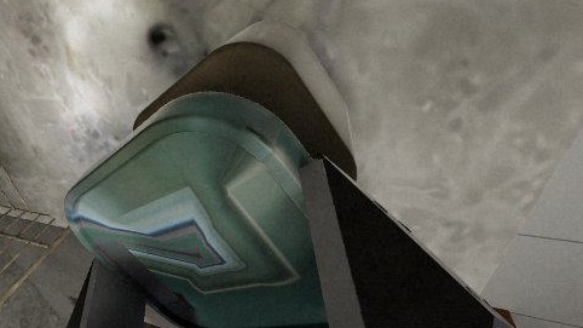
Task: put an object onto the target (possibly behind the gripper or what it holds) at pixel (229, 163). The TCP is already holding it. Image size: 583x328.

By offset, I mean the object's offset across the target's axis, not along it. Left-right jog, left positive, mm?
5 mm
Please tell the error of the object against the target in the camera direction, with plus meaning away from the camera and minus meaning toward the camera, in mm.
+4 mm
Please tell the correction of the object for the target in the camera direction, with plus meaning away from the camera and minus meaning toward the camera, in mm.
-4 mm
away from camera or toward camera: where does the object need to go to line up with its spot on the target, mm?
toward camera, 4 mm
